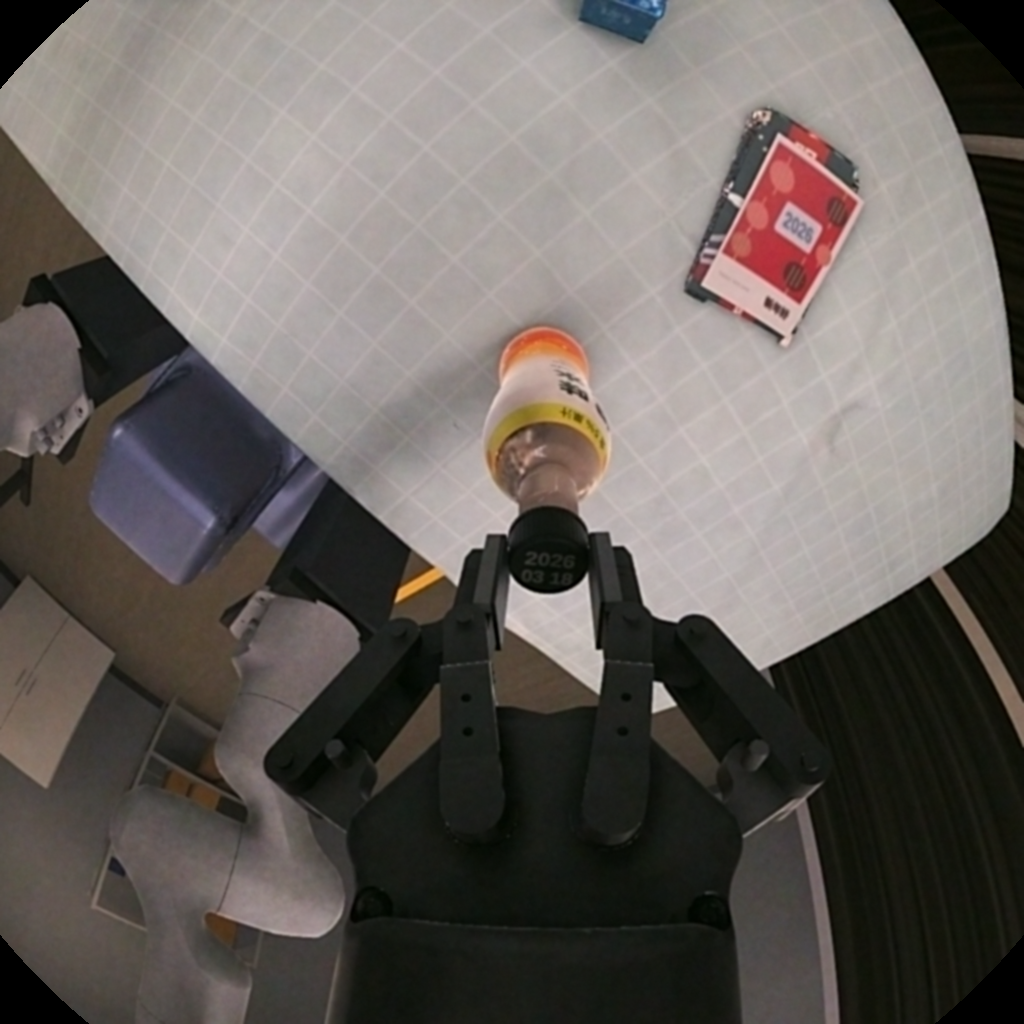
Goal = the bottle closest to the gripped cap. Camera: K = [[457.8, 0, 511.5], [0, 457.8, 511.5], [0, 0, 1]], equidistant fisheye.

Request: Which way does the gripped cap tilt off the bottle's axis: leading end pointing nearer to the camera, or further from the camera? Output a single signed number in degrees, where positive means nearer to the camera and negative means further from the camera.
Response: -1

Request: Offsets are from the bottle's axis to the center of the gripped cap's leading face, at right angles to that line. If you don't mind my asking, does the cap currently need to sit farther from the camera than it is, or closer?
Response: farther

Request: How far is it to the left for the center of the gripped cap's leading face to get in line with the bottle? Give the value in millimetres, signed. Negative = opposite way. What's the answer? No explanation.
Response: -0.2

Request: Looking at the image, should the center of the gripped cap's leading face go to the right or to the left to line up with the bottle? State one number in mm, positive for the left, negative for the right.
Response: -0.2
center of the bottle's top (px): (548, 514)
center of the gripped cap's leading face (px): (548, 537)
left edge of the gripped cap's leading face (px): (507, 538)
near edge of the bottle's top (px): (548, 489)
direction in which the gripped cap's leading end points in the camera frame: [0.06, -0.60, 0.80]
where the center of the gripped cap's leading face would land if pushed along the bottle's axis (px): (548, 508)
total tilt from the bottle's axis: 1°
